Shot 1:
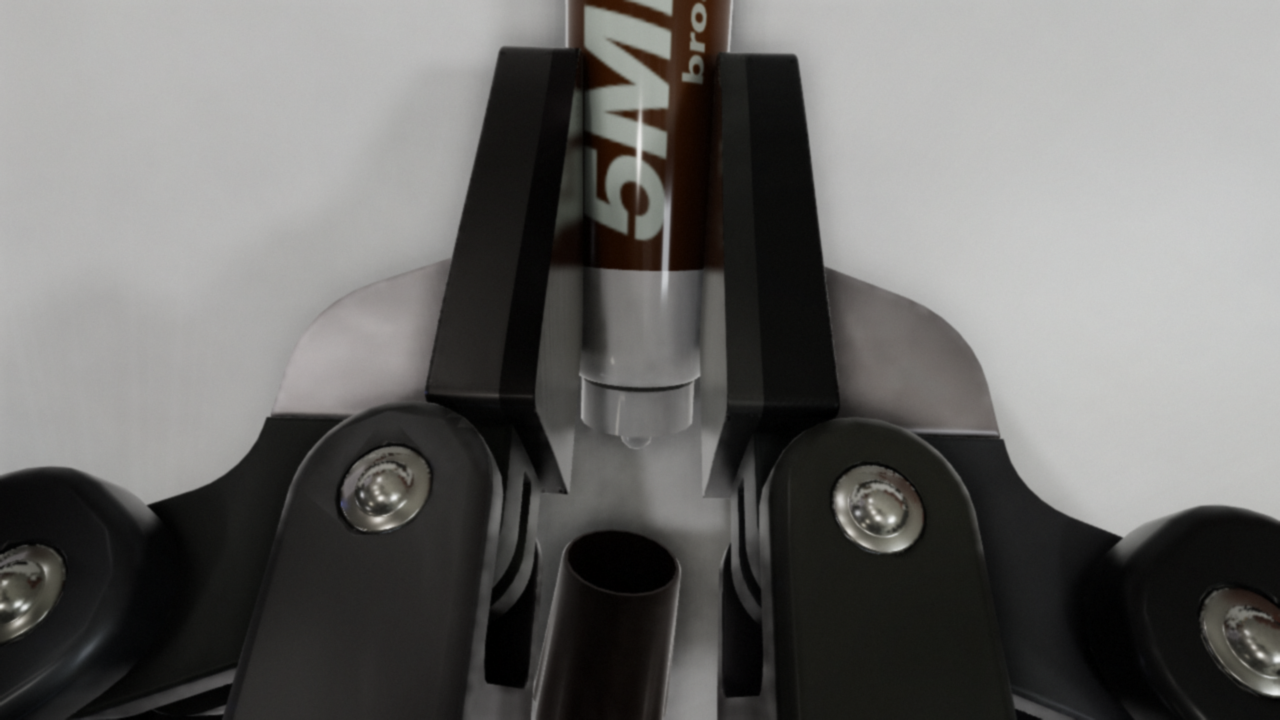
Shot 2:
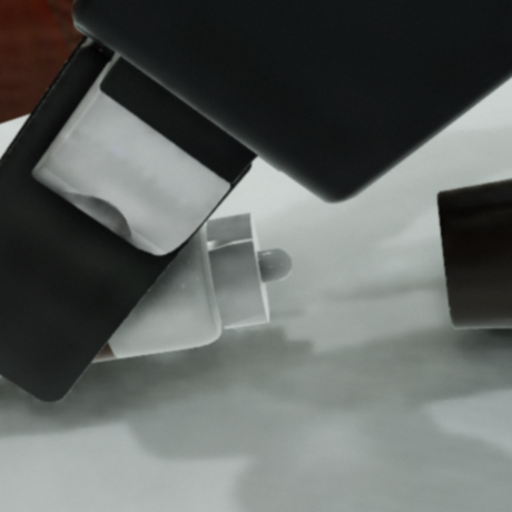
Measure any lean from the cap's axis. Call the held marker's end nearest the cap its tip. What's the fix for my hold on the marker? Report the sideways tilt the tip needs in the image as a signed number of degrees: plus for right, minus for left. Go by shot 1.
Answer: -7°

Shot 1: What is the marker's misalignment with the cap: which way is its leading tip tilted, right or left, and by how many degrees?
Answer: Right, 7 degrees

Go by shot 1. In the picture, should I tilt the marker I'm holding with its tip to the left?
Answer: Yes

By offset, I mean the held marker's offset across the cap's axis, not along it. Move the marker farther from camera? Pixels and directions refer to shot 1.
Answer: Yes
